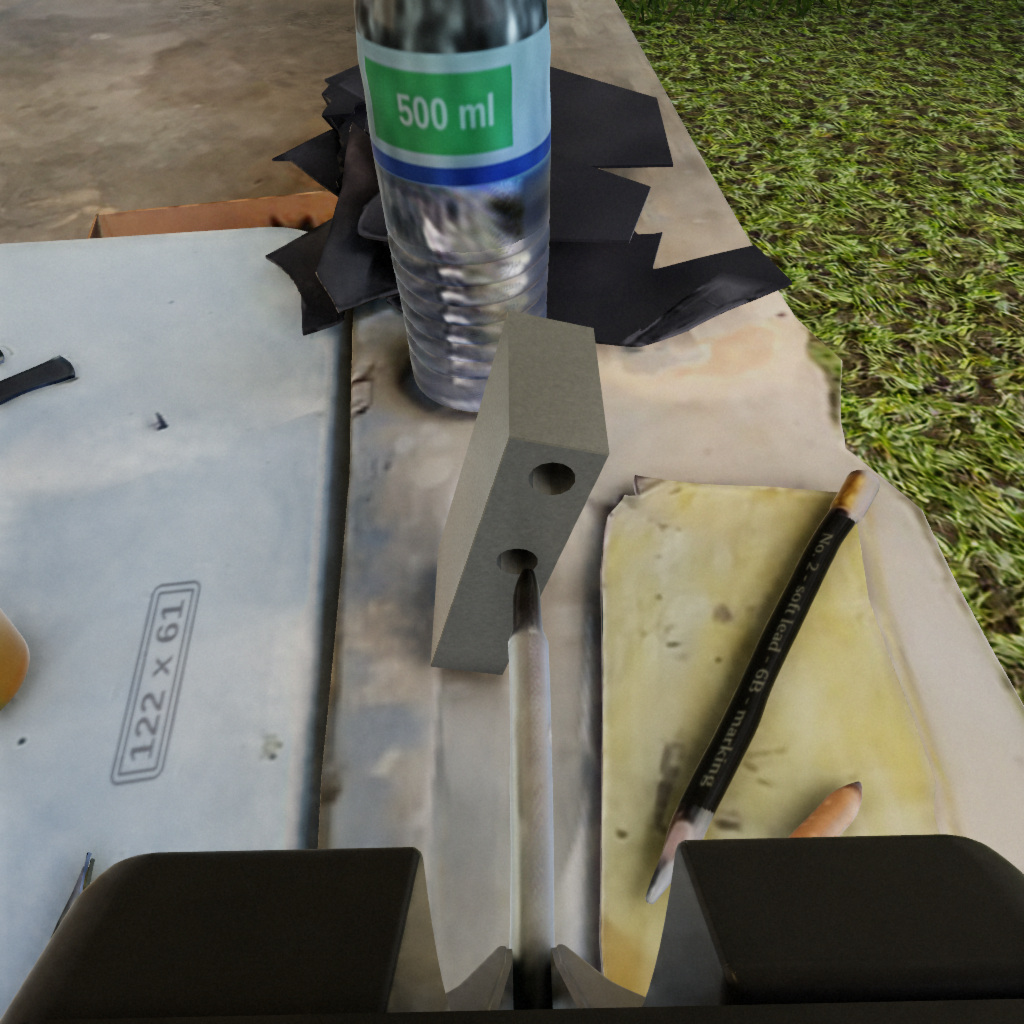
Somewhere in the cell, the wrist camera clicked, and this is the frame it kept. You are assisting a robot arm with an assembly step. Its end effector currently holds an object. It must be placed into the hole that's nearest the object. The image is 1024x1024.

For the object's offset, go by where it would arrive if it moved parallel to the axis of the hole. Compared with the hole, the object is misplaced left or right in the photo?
Right

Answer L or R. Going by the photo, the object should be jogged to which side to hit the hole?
L

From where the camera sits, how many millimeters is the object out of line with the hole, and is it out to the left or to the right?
3 mm, to the right

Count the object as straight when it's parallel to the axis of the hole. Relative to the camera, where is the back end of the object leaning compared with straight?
Toward the camera

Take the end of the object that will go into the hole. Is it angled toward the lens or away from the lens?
Away from the lens

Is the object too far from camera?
Yes
